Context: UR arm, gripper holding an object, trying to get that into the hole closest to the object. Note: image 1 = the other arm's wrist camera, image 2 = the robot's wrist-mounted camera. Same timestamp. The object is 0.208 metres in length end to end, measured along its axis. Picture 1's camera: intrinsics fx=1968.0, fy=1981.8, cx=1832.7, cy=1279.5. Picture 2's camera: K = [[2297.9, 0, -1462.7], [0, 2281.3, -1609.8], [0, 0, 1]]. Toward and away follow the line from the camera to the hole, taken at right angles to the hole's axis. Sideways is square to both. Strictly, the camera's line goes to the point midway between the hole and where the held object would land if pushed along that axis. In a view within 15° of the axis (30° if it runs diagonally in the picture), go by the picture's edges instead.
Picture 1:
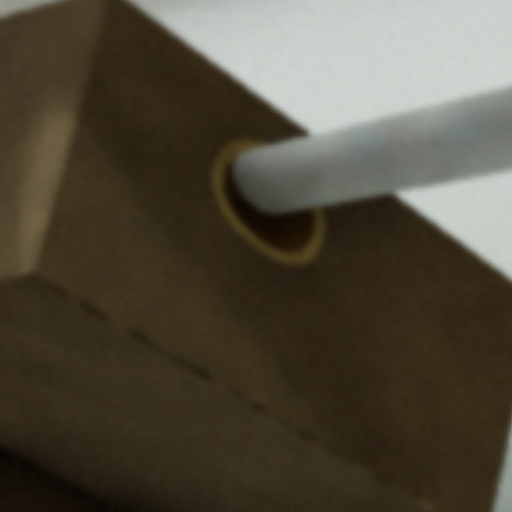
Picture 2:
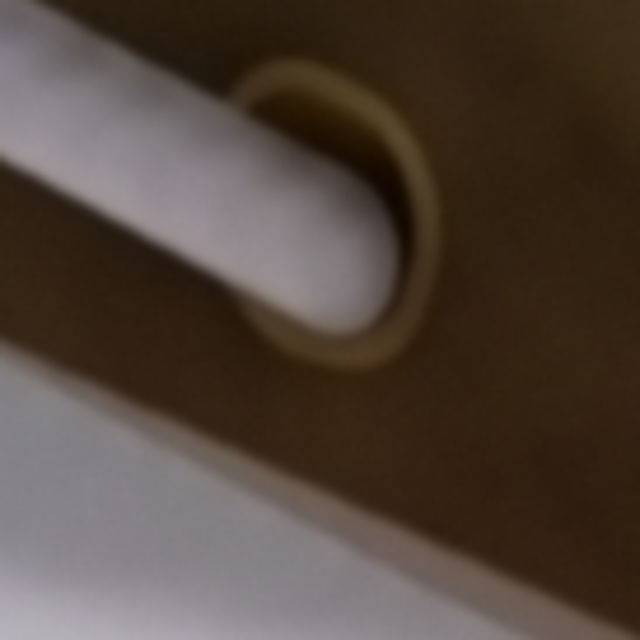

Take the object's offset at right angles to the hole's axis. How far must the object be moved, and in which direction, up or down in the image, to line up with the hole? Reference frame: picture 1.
2 mm down

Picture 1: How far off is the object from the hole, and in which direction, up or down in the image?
2 mm up
